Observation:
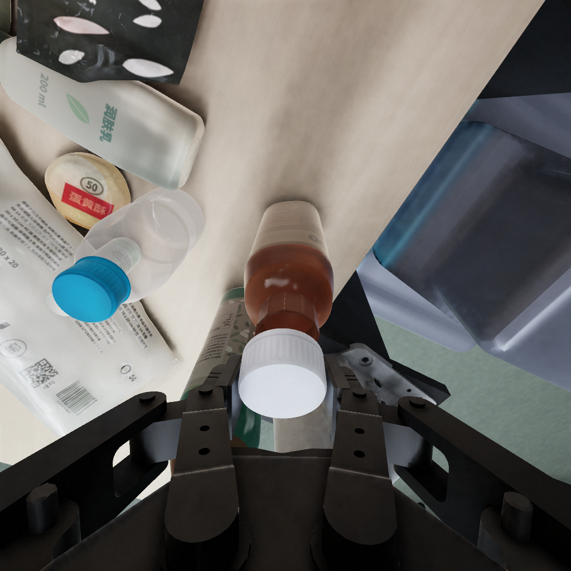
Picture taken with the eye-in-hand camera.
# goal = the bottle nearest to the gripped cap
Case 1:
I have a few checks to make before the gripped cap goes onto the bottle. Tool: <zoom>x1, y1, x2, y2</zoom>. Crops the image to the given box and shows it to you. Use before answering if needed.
<zoom>240, 290, 360, 410</zoom>
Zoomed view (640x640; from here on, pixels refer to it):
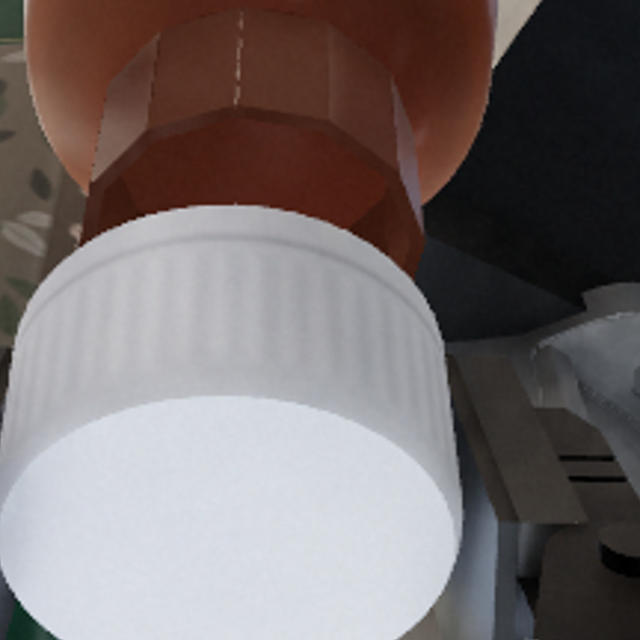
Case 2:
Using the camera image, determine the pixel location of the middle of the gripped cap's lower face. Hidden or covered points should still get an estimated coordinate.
(229, 355)
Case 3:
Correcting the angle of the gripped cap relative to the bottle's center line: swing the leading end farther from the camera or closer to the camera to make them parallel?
farther
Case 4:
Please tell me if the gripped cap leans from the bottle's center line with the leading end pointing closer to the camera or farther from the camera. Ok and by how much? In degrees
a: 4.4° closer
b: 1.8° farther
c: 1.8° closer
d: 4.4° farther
a
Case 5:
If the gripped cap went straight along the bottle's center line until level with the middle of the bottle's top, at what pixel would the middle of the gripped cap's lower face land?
(233, 280)
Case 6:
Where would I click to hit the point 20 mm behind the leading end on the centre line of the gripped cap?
(226, 543)
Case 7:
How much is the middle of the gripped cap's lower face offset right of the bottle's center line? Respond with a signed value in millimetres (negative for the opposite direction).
-1
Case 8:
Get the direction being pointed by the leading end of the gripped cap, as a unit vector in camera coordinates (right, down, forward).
[0.01, -0.56, 0.83]
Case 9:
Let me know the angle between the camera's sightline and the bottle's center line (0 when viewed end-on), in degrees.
39.3°
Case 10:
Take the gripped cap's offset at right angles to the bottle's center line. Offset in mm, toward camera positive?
-4 mm
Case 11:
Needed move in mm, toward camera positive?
4 mm
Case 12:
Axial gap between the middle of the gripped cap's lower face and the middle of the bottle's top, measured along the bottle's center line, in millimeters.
10 mm
